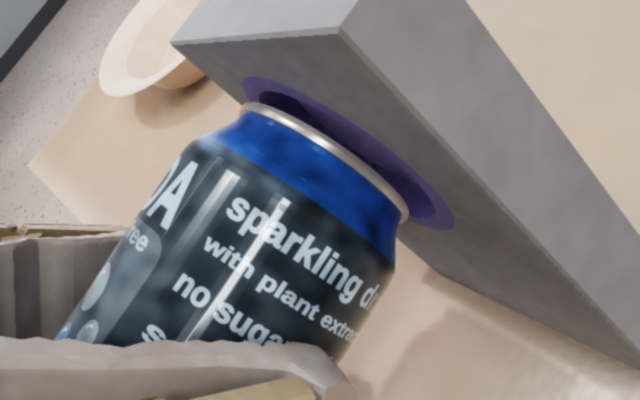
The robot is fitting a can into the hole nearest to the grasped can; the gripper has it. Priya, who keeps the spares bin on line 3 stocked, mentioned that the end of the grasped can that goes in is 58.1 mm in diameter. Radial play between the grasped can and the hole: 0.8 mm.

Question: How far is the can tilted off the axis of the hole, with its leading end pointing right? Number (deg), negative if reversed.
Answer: -1
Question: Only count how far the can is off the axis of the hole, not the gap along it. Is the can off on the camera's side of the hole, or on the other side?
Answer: the camera's side
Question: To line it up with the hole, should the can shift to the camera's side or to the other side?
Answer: the other side
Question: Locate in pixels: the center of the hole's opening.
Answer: (345, 158)
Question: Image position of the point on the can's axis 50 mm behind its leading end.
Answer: (222, 314)
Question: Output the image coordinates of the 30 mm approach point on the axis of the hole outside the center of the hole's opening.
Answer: (284, 245)
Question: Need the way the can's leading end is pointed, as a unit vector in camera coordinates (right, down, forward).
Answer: [0.55, -0.83, 0.13]
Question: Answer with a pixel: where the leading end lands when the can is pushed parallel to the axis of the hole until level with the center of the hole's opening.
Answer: (334, 148)
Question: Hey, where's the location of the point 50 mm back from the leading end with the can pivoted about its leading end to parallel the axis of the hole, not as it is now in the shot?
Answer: (219, 312)
